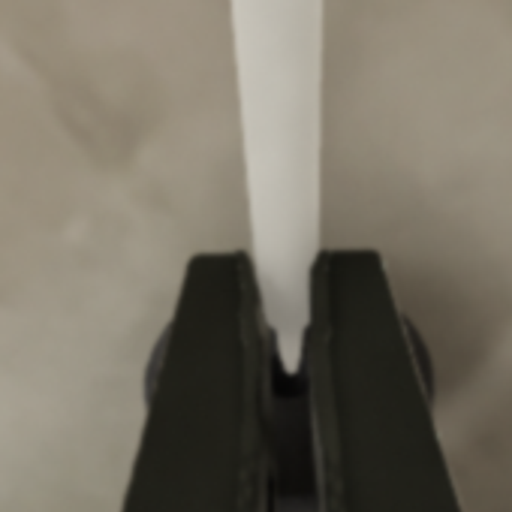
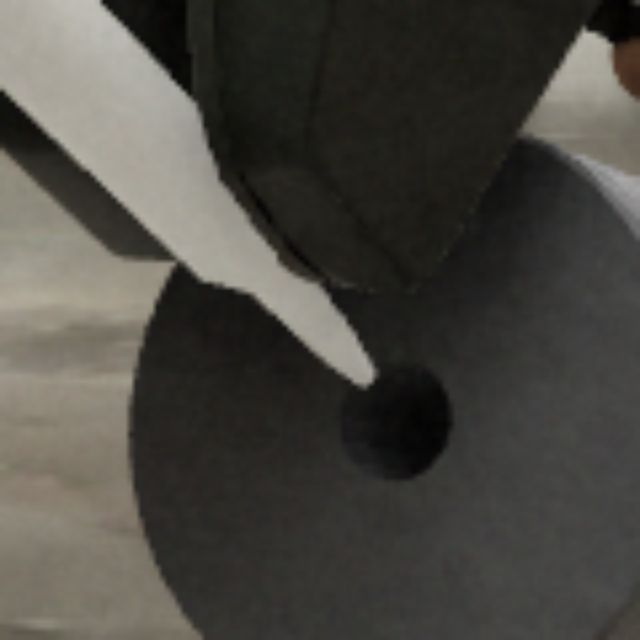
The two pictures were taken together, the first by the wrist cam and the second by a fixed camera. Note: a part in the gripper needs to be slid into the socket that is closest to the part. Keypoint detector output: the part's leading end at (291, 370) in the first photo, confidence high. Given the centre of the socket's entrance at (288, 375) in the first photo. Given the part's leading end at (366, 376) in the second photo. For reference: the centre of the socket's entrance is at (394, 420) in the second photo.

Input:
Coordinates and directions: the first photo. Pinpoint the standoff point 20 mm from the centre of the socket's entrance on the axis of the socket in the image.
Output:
(285, 220)

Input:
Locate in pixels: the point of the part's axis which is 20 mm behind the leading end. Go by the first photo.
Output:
(287, 269)

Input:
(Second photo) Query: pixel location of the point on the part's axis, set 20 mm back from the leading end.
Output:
(173, 181)

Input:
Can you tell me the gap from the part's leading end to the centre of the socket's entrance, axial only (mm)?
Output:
2.8

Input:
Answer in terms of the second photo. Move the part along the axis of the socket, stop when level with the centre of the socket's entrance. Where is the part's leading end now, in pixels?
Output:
(393, 382)

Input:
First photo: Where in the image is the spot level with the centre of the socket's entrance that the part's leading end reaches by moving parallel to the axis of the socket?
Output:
(291, 389)

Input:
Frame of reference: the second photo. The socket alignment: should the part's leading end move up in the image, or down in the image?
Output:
down

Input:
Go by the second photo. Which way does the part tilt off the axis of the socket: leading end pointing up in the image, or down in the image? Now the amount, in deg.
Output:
16° down

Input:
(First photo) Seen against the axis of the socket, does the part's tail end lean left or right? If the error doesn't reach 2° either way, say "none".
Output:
none
